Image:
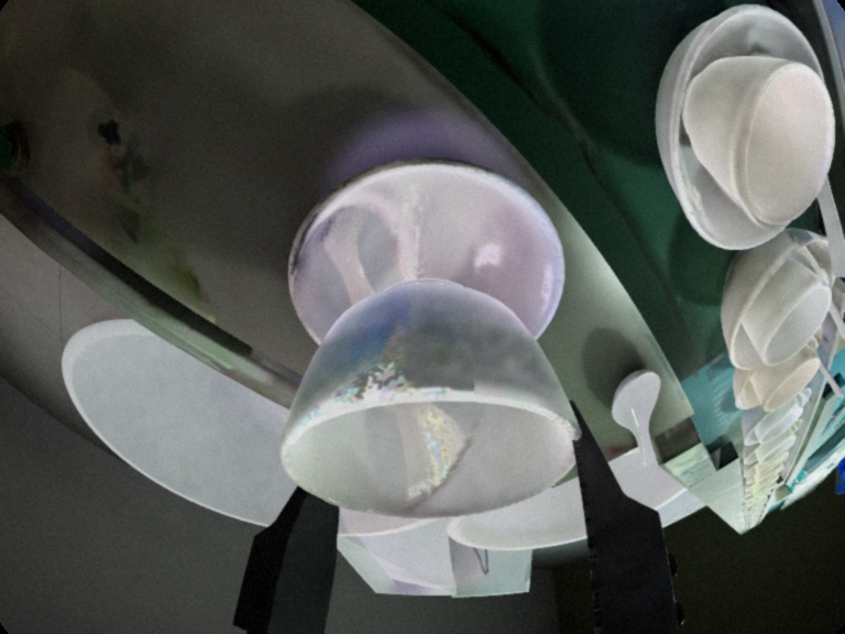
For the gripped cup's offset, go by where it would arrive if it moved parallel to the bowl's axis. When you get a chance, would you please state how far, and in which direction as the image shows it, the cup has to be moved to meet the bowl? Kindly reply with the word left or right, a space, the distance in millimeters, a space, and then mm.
right 1.0 mm
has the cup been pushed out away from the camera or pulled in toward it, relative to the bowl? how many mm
pushed out away from the camera, 9.3 mm
